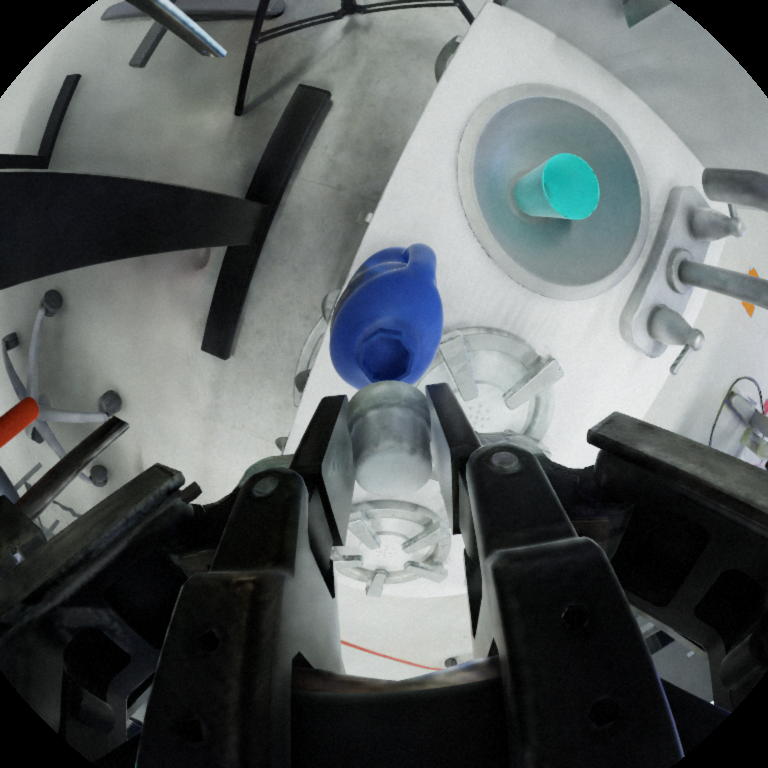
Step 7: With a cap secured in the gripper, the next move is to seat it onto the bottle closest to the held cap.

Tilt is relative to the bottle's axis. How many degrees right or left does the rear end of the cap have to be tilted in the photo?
2° left.
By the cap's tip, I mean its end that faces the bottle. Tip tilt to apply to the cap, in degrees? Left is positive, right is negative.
-2°
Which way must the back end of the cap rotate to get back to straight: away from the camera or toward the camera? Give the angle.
Toward the camera, 10°
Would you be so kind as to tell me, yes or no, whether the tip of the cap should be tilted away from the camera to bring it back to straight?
Yes
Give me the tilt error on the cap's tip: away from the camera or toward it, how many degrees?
Toward the camera, 10°
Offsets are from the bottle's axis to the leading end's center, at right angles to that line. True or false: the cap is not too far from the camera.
False
